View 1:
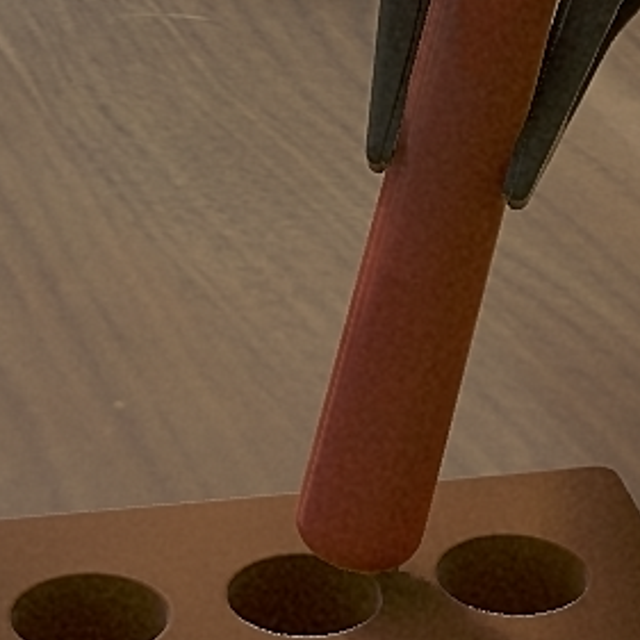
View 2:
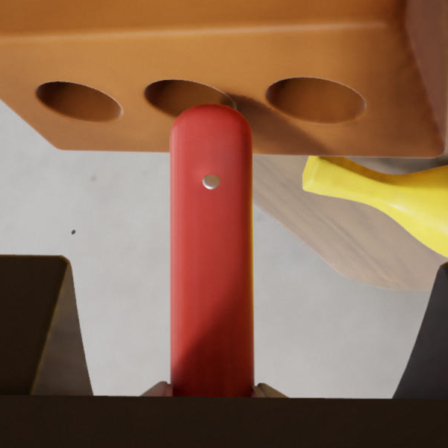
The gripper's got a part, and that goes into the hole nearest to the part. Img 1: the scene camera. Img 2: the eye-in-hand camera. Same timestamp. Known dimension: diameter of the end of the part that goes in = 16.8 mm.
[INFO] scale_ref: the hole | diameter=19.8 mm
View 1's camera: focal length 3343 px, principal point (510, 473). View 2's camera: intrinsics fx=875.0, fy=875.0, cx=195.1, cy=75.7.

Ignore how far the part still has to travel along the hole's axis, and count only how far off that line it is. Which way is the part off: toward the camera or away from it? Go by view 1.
Away from the camera, 4.2 mm.

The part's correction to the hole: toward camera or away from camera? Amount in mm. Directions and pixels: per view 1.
Toward camera, 4.2 mm.

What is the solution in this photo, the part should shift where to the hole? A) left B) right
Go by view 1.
A

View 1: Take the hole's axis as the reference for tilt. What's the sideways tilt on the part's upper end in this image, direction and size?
Right, 10°

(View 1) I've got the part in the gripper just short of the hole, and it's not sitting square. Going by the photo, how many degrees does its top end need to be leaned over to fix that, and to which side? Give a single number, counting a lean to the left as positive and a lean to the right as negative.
10°

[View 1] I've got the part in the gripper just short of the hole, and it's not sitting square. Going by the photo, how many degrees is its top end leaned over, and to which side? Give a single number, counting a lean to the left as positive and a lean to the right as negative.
-10°
